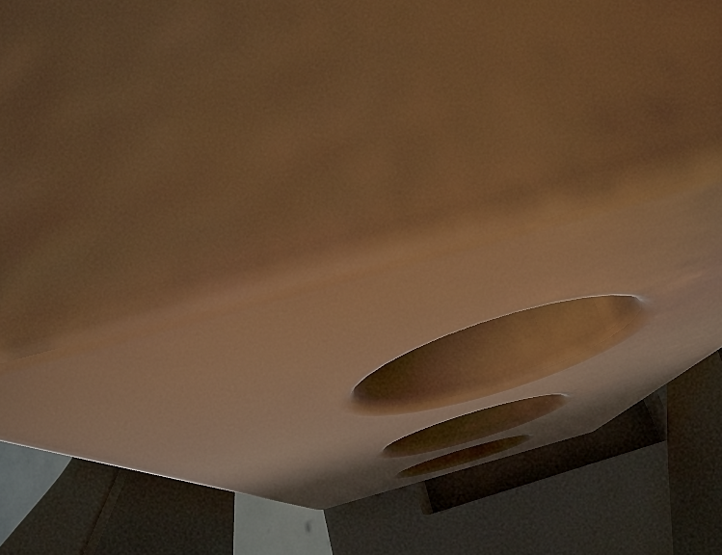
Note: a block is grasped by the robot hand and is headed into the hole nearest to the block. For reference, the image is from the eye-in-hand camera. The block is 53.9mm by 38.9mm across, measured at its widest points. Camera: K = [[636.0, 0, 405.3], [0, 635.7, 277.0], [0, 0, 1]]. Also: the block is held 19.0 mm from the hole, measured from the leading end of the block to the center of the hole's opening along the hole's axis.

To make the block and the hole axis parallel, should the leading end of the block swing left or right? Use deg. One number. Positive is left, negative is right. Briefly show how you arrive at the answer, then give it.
Leading end at (429, 371)
50 mm back along its center line: (426, 274)
If it were straight, that would be at (365, 276)
The difference has a component of 60.7 px right
At about 7.91 px/mm, that's 60.7 / 7.91 = 7.7 mm
Its back end leans asin(7.7 / 50) = 9° that way, so its leading end points left
So: -9

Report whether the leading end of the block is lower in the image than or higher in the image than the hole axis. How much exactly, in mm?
Lower, 0.3 mm

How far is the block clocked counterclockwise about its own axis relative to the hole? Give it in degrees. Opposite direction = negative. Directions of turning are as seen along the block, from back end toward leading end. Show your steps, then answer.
Across its leading end, its midline runs from (295, 408) to (559, 334)
Matched to the hole, that would run from (296, 409) to (559, 333)
So it's rolled about 1° clockwise
So: -1

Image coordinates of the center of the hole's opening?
(515, 386)

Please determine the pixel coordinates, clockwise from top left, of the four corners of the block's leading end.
(277, 316), (527, 249), (596, 430), (317, 511)

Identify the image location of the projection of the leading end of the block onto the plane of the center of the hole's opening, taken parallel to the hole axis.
(443, 391)
